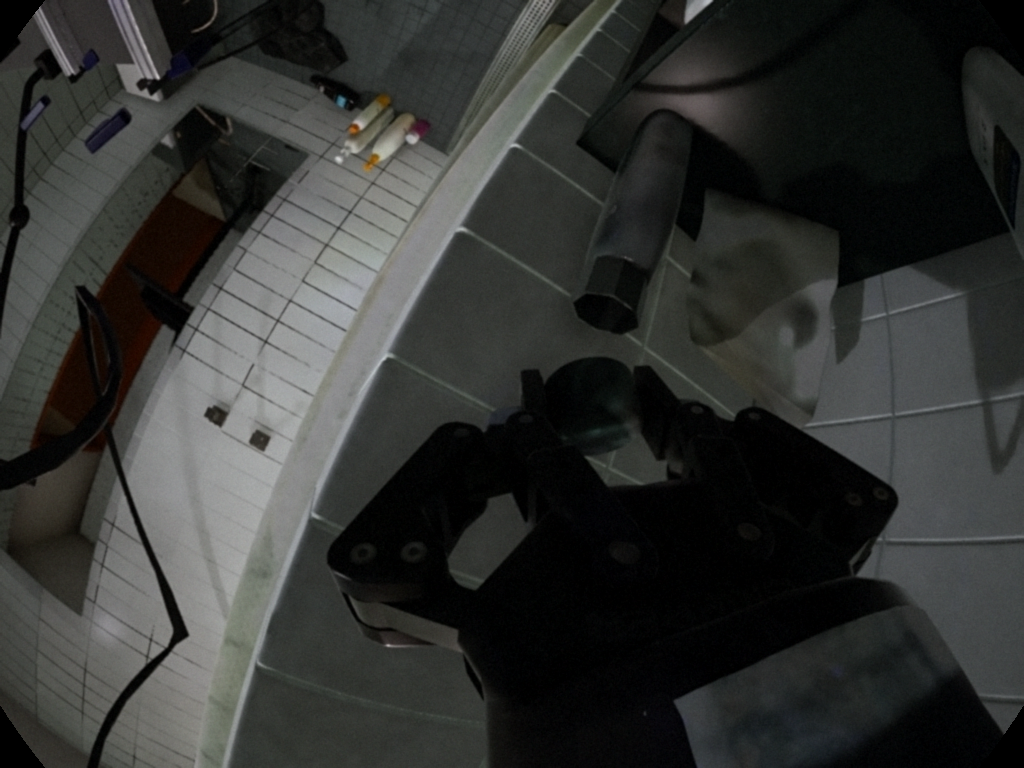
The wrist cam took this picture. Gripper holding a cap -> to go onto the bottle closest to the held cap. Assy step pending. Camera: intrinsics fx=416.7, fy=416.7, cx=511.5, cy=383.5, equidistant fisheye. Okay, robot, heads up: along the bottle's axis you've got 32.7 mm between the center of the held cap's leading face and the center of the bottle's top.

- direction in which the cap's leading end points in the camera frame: [-0.05, -0.81, 0.58]

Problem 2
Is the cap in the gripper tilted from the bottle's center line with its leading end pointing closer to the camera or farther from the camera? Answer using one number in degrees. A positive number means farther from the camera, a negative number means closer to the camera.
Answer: 16

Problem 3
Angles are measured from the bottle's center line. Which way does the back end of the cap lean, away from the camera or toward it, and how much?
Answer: Toward the camera, 16 degrees.
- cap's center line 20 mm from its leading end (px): (596, 428)
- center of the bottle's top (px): (604, 314)
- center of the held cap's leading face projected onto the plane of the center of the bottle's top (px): (609, 315)
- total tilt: 28°
